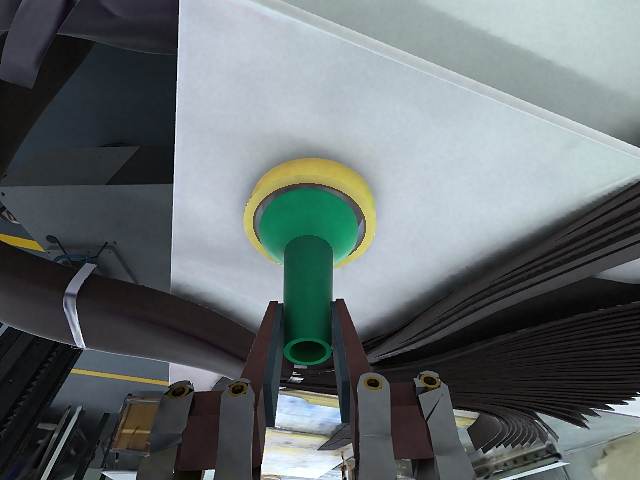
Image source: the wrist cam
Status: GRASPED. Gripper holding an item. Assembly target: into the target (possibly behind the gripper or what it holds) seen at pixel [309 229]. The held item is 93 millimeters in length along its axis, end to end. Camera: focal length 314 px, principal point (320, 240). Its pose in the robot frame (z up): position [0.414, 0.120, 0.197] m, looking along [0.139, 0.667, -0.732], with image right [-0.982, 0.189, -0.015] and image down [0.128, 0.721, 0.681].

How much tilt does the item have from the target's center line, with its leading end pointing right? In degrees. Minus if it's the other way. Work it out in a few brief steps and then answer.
Leading end at (308, 232)
50 mm back along its center line: (307, 283)
If it were straight, that would be at (305, 288)
The difference has a component of 2.1 px right
At about 1.71 px/mm, that's 2.1 / 1.71 = 1.2 mm
Its rear end leans asin(1.2 / 50) = 1° that way, so its leading end points left
Final answer: -1
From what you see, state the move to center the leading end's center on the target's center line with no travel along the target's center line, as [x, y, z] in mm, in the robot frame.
[0.6, 4.5, 0.0]
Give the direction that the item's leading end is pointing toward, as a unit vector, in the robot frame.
[0.05, 0.08, -1.00]
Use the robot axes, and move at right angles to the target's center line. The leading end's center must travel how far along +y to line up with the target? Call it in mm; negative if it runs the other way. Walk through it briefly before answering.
Move right ≈ 0.5 mm, along [-0.97, 0.26, 0.00]
Move to the far side ≈ 4.5 mm, along [0.26, 0.97, 0.00]
y: 0.5 × 0.26 + 4.5 × 0.97 = 4.5 mm
Final answer: +4.5
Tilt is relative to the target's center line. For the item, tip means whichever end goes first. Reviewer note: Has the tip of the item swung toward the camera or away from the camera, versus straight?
The tip has swung 5° away from the camera.
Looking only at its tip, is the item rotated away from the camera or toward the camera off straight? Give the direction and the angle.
Away from the camera, 5°
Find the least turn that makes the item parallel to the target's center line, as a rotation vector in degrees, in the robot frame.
[-5, 3, 0]
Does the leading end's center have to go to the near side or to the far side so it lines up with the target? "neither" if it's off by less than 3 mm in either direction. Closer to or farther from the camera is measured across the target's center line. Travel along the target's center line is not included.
far side
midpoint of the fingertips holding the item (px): (307, 319)
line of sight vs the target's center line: 41°
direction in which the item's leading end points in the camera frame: [-0.02, -0.62, 0.79]
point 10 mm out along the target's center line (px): (309, 239)
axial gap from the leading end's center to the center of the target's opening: 7.7 mm
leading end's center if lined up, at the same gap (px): (309, 236)
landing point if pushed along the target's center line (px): (309, 225)
